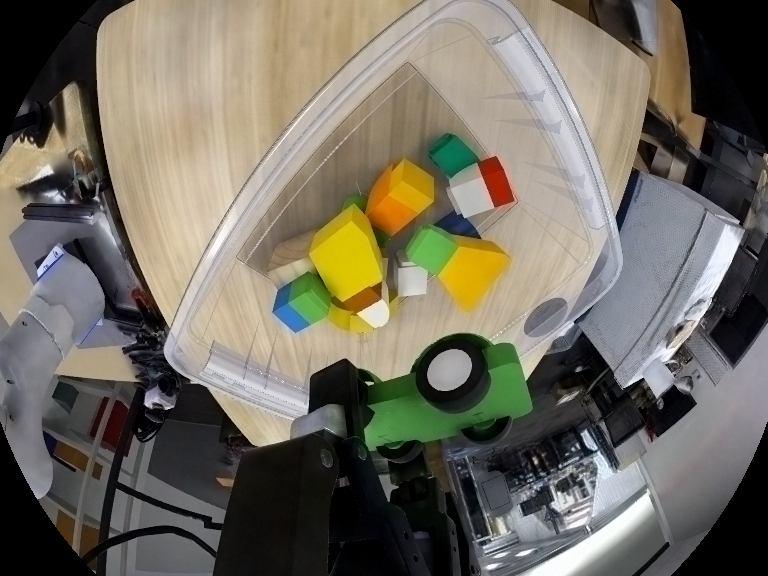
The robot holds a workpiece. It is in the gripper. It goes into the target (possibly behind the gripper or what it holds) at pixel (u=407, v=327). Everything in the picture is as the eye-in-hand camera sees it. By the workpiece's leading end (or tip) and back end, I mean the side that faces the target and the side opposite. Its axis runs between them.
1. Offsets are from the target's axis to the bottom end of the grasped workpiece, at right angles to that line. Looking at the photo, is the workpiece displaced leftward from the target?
Yes
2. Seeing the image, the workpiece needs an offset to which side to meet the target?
The right
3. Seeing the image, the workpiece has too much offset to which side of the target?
The left
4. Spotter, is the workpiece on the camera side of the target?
Yes
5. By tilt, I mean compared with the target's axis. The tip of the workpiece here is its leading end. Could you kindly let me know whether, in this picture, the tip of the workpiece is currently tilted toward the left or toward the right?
The tip is tilted toward the right.
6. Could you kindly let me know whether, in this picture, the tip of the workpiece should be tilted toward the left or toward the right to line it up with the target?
The tip should be tilted toward the left.
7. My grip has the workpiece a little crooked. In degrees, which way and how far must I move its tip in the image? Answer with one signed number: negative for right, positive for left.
9°
